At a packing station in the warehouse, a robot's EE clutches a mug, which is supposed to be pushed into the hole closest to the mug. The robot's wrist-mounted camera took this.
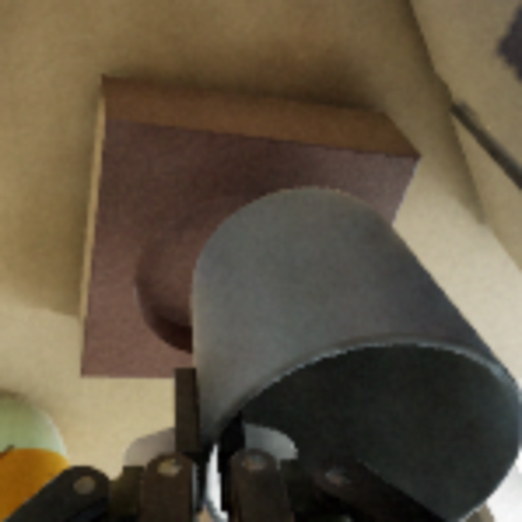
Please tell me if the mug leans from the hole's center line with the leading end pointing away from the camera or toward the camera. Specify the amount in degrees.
5° away
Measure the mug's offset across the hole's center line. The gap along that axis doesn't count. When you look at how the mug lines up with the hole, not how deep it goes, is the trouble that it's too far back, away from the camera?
No
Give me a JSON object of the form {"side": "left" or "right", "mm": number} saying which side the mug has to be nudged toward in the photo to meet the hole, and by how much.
{"side": "left", "mm": 22.3}
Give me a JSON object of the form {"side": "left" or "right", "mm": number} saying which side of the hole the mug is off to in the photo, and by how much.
{"side": "right", "mm": 22.3}
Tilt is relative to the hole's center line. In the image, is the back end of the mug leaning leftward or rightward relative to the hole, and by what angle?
Leftward, 2°
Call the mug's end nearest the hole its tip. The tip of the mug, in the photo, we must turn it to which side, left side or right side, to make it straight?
left
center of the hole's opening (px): (236, 283)
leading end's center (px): (296, 282)
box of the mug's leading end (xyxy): [192, 186, 400, 362]
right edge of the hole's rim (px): (333, 247)
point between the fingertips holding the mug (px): (205, 393)
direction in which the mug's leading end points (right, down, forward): [-0.11, -0.60, 0.79]
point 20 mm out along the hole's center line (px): (245, 313)
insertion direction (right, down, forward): [-0.17, -0.65, 0.74]
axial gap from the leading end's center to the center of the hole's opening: 29.0 mm
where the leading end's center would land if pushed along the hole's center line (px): (278, 239)
